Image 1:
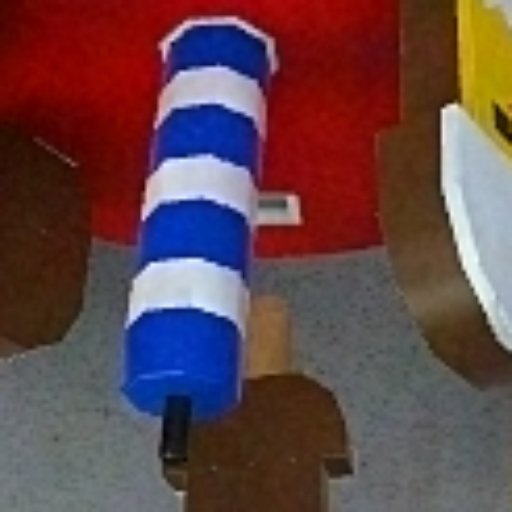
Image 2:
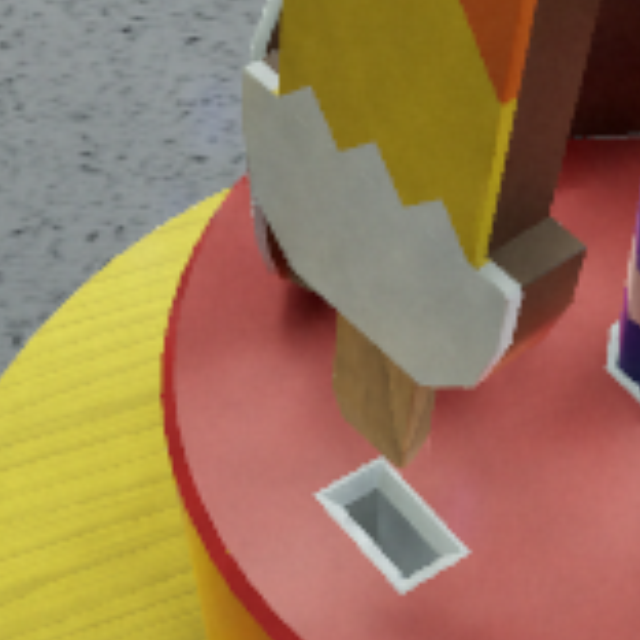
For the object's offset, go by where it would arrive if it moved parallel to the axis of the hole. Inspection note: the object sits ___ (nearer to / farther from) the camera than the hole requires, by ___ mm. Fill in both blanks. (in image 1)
Farther from, 2.3 mm
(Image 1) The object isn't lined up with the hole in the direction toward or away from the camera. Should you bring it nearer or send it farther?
Nearer
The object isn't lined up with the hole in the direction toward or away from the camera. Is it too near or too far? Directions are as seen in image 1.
Too far
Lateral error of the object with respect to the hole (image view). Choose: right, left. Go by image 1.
Right
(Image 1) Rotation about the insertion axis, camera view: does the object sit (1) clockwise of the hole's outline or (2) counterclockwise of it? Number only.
2
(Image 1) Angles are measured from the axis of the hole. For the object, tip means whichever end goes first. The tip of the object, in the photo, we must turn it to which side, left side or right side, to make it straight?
right
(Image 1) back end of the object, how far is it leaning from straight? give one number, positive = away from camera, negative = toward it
-5°
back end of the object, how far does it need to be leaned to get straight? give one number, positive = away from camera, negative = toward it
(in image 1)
+5°
